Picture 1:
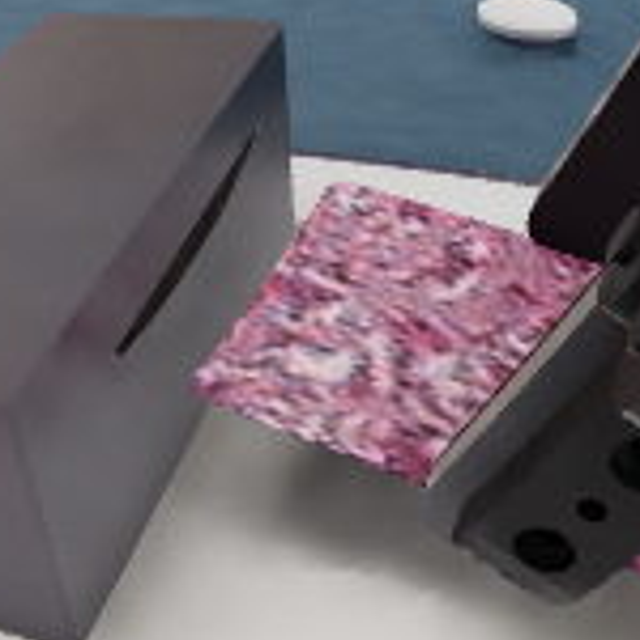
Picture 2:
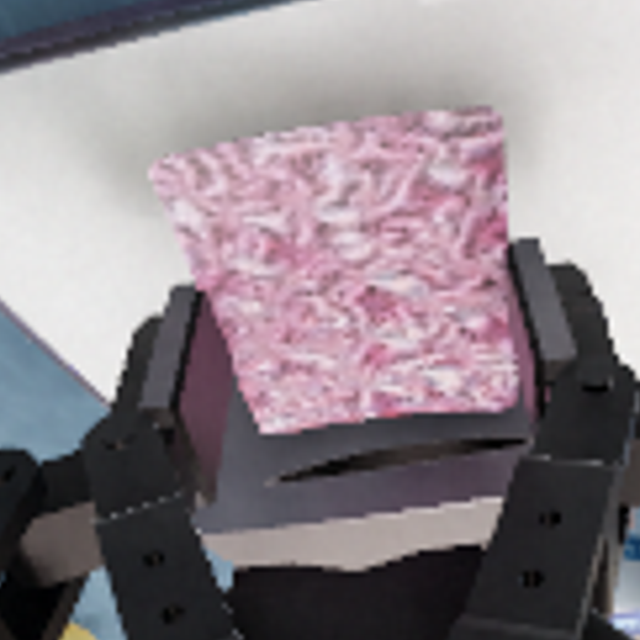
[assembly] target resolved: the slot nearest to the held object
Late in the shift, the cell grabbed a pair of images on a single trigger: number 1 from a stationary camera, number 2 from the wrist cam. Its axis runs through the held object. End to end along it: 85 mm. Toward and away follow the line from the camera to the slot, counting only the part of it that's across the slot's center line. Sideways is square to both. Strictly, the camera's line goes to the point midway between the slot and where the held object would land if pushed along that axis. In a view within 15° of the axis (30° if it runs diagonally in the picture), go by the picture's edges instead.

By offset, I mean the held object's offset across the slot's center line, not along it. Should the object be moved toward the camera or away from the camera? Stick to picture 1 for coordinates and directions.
toward the camera
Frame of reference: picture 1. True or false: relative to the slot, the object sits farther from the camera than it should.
True
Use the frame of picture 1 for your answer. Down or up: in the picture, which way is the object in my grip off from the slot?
down
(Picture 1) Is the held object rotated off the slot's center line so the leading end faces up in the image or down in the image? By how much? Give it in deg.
10 deg up
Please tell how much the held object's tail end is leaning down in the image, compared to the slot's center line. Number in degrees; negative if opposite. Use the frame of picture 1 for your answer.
+10
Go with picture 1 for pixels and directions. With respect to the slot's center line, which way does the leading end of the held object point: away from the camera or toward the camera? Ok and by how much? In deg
0 deg
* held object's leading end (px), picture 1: x=267, y=275
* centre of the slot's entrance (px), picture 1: x=198, y=236
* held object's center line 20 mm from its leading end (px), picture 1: x=402, y=320
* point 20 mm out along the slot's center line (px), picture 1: x=337, y=254
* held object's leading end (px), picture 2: x=388, y=419
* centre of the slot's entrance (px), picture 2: x=398, y=456
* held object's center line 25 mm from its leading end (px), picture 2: x=373, y=355
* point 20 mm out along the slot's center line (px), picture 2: x=379, y=423
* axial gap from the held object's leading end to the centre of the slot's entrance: 10 mm
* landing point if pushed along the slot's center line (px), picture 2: x=397, y=435
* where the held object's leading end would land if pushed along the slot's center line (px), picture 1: x=200, y=266
